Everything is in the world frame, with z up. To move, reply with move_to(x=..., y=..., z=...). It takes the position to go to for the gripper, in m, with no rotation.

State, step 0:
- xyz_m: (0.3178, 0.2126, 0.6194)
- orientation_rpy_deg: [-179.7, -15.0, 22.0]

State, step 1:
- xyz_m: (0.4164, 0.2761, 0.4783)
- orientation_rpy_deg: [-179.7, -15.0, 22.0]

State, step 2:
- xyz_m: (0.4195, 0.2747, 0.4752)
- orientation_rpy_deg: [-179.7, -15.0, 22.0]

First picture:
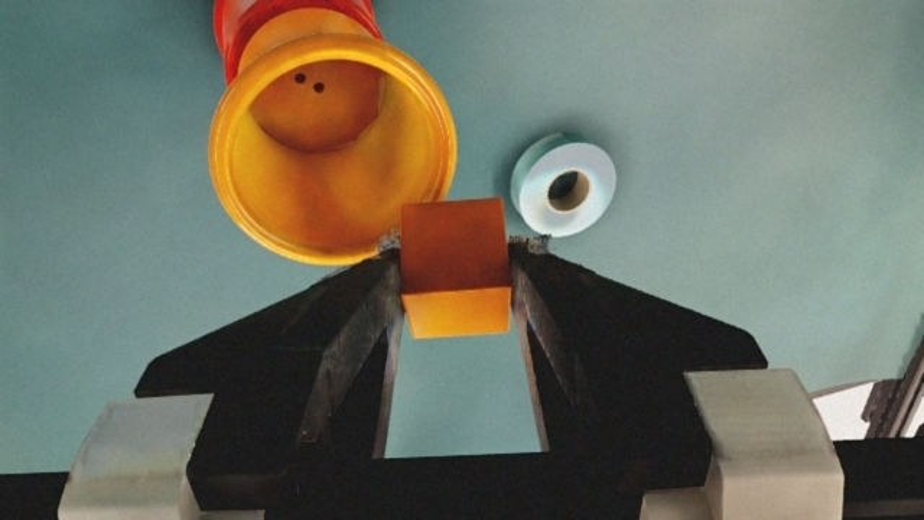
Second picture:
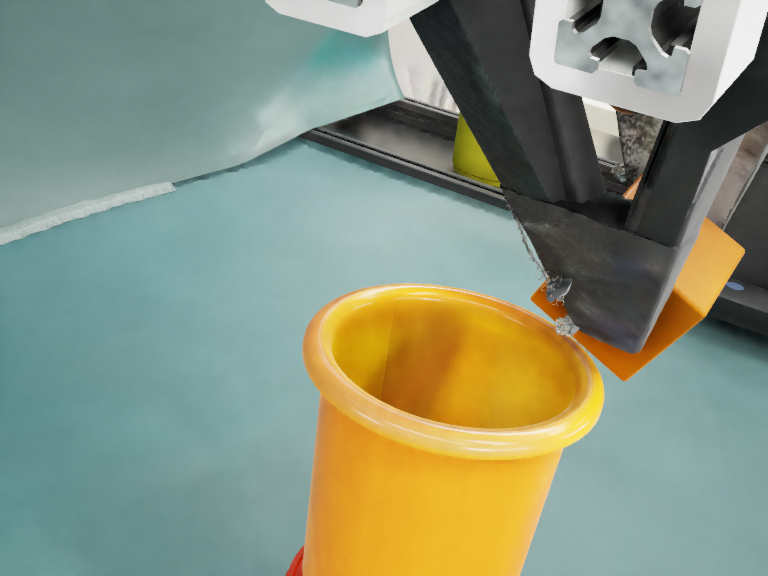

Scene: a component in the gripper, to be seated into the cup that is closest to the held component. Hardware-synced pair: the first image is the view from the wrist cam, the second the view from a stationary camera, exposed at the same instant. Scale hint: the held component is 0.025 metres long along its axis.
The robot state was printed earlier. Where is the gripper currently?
(0.4195, 0.2747, 0.4752)

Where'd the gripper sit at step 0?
(0.3178, 0.2126, 0.6194)

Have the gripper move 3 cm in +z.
move_to(x=0.4195, y=0.2747, z=0.5052)
